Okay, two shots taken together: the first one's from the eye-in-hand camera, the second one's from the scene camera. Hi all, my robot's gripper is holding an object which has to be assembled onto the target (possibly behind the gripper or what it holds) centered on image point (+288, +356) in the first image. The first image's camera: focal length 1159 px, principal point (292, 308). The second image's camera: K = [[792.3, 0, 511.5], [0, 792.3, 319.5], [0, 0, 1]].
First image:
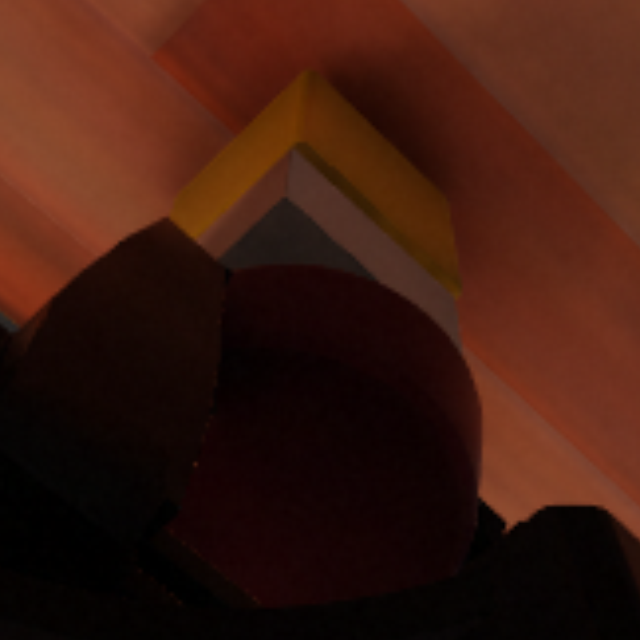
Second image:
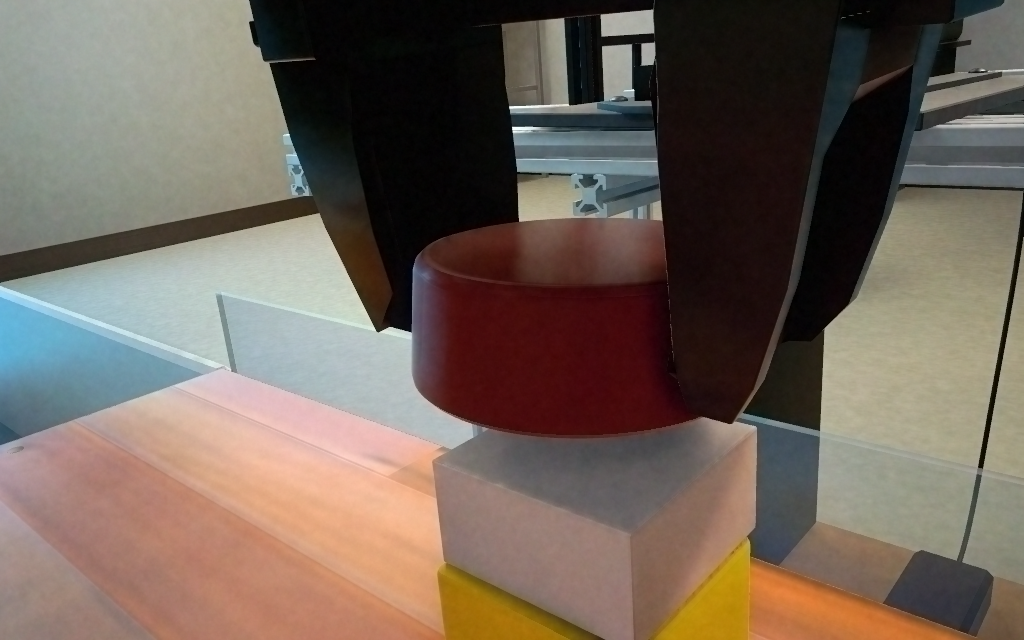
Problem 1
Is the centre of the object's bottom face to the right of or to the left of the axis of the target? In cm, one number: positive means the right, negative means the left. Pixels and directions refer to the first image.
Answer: 0.17
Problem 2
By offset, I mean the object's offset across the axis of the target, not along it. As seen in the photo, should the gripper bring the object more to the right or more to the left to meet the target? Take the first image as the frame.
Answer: It should bring it more to the left.
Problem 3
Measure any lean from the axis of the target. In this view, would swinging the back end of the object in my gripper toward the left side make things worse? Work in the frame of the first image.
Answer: Yes
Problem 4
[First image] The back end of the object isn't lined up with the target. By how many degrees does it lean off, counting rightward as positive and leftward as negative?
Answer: -3°
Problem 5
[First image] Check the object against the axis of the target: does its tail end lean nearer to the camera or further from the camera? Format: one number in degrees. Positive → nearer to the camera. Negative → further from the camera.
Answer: -1
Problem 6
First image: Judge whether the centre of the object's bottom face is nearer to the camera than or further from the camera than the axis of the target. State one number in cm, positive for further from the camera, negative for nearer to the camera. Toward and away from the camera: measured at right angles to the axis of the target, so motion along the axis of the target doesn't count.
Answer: 0.32
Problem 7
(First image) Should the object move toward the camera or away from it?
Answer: toward
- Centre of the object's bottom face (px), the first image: (298, 420)
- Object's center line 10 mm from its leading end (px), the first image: (289, 475)
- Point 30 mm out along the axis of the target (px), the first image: (272, 522)
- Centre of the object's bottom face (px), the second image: (577, 371)
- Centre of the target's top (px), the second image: (595, 442)
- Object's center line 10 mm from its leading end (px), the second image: (576, 293)
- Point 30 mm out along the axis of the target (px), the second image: (583, 200)
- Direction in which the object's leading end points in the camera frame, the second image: [0.03, 0.96, 0.29]
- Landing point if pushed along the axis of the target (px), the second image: (580, 432)
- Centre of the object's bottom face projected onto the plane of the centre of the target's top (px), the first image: (301, 380)
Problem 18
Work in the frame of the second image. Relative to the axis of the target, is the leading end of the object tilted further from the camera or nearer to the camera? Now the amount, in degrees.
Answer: 1° nearer
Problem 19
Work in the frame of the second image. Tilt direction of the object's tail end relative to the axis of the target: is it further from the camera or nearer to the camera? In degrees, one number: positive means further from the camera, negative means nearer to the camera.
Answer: 1
